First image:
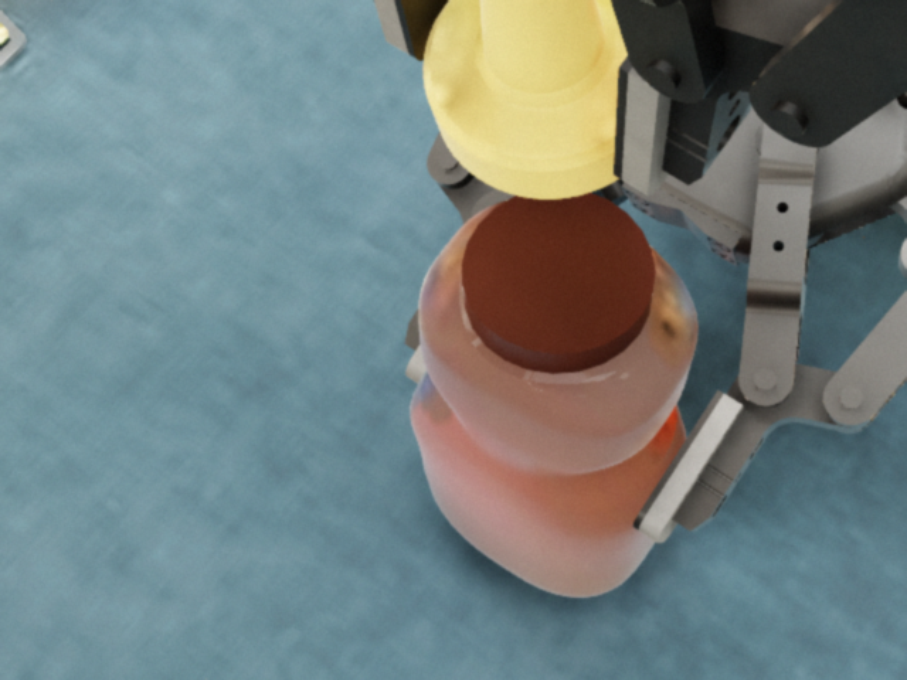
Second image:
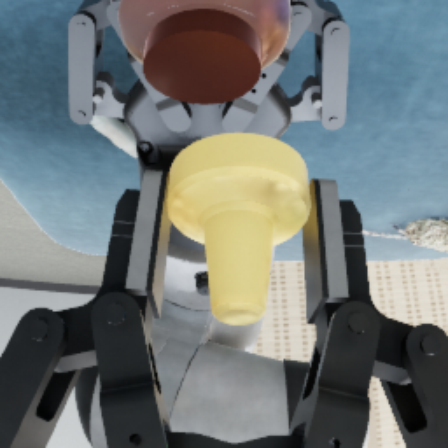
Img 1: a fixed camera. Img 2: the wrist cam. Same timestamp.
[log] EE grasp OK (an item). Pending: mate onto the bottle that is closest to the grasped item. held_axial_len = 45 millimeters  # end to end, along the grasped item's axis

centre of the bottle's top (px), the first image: (558, 267)
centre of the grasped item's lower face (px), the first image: (552, 92)
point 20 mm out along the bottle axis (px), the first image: (561, 210)
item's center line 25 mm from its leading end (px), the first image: (543, 14)
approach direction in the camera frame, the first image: [0.04, 0.45, 0.89]
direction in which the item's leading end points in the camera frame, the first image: [0.13, 0.31, 0.94]
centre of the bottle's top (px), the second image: (201, 71)
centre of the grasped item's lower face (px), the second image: (239, 177)
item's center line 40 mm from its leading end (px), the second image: (237, 301)
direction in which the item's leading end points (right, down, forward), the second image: [0.00, -0.78, 0.63]
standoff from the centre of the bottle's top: 29 mm
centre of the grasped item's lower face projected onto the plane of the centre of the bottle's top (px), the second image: (239, 99)
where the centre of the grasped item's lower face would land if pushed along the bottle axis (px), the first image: (548, 183)

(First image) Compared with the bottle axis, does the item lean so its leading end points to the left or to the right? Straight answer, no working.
right

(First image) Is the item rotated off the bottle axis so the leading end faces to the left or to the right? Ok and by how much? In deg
right, 4 degrees

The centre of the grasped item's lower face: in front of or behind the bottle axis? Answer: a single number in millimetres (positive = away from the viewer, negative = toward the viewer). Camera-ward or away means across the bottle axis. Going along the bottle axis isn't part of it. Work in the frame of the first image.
19

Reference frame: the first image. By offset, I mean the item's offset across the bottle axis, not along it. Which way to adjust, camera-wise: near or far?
Near.

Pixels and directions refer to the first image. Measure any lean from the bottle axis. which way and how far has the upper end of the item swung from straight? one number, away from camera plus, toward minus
-9°

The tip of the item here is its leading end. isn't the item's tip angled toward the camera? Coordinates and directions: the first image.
no

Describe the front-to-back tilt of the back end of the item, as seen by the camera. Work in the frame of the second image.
Leaning toward the camera
